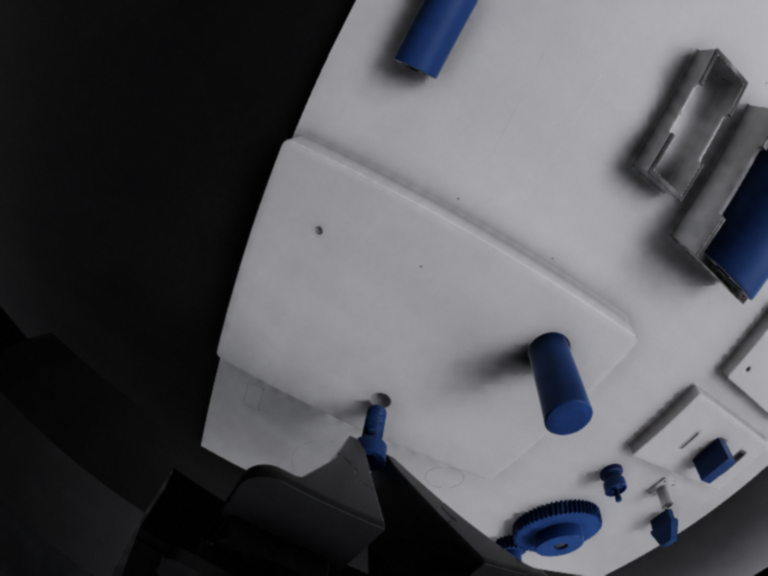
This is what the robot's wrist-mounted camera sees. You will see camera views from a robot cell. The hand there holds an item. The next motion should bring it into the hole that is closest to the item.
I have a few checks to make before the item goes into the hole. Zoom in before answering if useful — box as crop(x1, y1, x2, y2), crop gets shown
crop(330, 350, 430, 450)
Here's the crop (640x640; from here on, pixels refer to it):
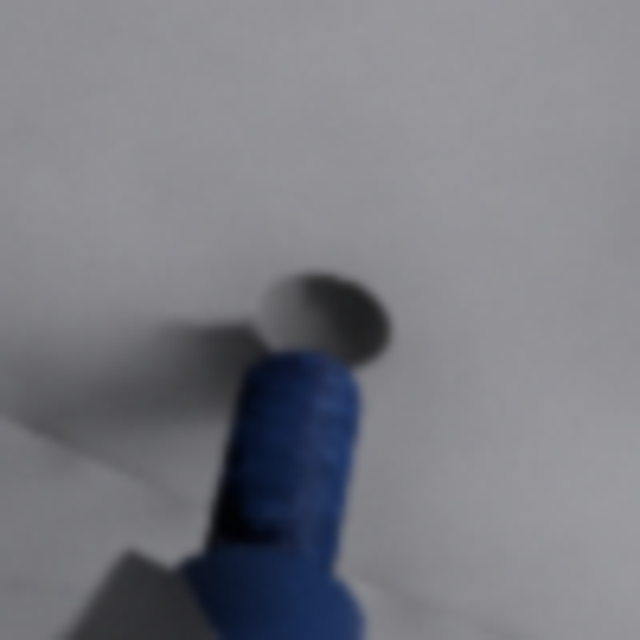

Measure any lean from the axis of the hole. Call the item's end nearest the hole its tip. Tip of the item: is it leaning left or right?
Left.

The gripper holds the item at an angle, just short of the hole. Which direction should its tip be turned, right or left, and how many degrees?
Right, 2 degrees

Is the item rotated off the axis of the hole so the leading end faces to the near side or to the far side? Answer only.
far side

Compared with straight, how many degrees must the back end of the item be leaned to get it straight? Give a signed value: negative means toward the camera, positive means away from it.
+4°

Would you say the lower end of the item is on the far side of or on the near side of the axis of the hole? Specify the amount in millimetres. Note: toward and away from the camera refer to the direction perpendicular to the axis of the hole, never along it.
far side, 2.5 mm

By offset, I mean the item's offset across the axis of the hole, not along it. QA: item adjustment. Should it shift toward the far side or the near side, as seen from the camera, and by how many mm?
Near side, 2.5 mm

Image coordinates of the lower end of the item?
(301, 393)

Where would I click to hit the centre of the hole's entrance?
(321, 324)

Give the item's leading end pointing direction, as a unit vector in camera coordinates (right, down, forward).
[0.11, -0.41, 0.90]

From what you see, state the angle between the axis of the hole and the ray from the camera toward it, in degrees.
45 degrees

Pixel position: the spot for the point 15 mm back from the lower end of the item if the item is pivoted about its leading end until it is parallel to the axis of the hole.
(260, 561)

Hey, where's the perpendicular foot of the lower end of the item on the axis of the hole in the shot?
(310, 369)

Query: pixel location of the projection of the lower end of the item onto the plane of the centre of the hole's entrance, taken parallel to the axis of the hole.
(313, 348)
